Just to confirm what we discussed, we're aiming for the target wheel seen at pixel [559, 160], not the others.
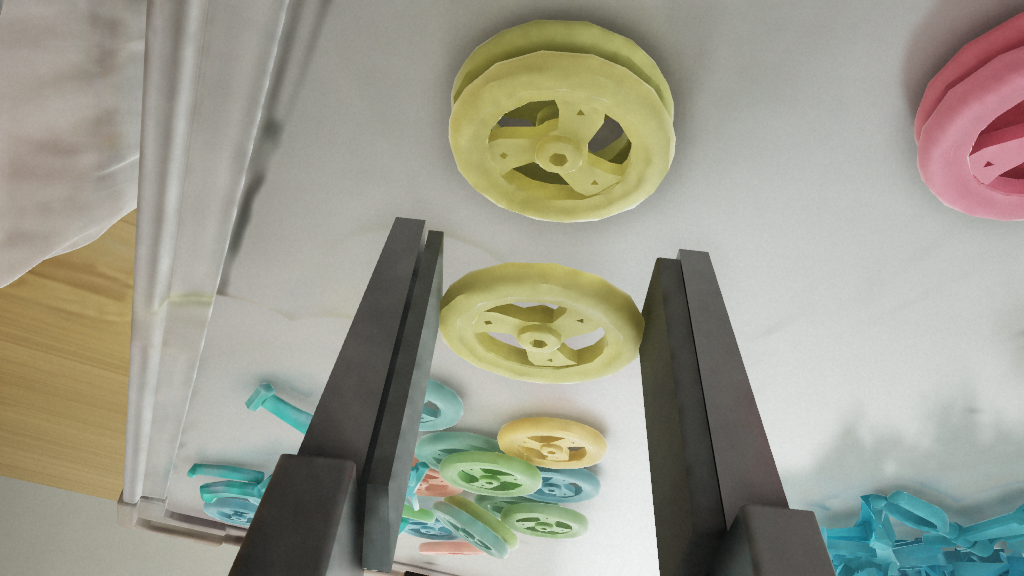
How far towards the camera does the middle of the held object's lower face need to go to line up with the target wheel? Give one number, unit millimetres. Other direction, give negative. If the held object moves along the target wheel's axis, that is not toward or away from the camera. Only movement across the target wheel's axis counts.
20.1

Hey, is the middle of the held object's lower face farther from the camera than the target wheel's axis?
Yes
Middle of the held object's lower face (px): (541, 314)
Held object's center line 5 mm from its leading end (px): (538, 343)
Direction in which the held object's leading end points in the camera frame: [0.12, -0.84, 0.53]
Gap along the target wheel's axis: 12.4 mm
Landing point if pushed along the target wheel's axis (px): (549, 246)
